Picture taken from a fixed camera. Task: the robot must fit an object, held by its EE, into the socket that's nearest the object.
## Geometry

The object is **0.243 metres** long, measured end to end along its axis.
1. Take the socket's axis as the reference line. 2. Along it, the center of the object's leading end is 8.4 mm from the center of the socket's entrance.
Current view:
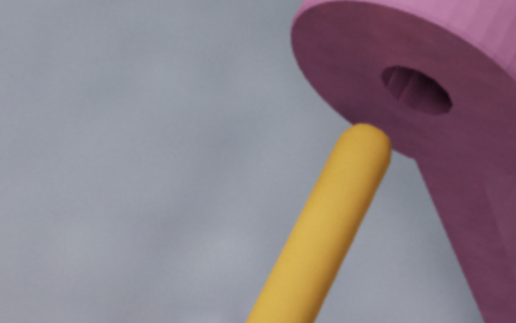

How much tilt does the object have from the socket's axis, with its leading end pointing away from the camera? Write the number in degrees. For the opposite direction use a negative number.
9
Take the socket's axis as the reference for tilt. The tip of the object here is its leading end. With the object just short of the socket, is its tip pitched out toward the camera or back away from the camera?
Back away from the camera
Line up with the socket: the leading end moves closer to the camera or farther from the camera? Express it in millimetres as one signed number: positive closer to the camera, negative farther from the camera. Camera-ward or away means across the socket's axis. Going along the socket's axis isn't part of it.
-0.1
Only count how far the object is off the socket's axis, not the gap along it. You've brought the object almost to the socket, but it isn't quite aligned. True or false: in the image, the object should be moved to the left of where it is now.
False
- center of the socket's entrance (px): (416, 90)
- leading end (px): (369, 139)
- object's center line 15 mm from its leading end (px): (321, 238)
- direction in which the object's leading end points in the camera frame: [0.35, -0.70, 0.62]
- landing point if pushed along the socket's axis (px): (401, 82)
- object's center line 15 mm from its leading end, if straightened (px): (311, 245)
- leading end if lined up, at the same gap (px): (385, 148)
